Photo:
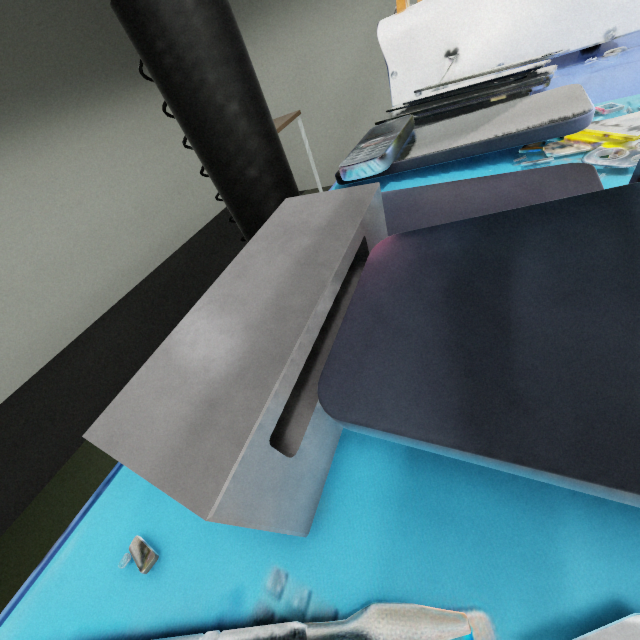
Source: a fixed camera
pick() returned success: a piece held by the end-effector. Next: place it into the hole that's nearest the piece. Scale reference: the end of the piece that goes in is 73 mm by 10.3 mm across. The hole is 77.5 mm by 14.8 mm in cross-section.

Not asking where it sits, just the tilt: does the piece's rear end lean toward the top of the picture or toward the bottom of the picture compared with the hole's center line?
up
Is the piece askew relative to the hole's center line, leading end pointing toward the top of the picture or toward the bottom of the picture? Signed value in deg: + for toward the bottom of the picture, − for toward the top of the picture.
5
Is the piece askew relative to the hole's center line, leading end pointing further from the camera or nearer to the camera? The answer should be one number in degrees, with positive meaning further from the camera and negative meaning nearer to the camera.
7
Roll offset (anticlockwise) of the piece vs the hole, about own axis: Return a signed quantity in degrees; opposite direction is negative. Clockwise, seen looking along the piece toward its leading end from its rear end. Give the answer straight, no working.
1
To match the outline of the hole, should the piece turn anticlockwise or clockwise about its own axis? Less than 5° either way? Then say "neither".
neither
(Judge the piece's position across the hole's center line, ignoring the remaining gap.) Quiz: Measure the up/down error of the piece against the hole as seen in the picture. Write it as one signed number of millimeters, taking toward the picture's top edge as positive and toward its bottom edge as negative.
+4.3 mm
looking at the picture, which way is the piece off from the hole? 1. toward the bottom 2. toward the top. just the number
2
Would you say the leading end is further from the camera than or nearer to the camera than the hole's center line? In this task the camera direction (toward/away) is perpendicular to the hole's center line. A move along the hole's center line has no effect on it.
further
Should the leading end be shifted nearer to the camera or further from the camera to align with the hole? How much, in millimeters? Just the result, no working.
nearer, 8.5 mm
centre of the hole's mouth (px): (336, 326)
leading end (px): (352, 314)
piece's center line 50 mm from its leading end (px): (546, 307)
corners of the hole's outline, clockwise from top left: (365, 234), (372, 265), (293, 461), (267, 443)
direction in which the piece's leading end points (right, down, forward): [-0.81, 0.02, 0.58]
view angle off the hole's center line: 65°
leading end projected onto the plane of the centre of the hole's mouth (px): (347, 313)
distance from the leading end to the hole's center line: 9.5 mm
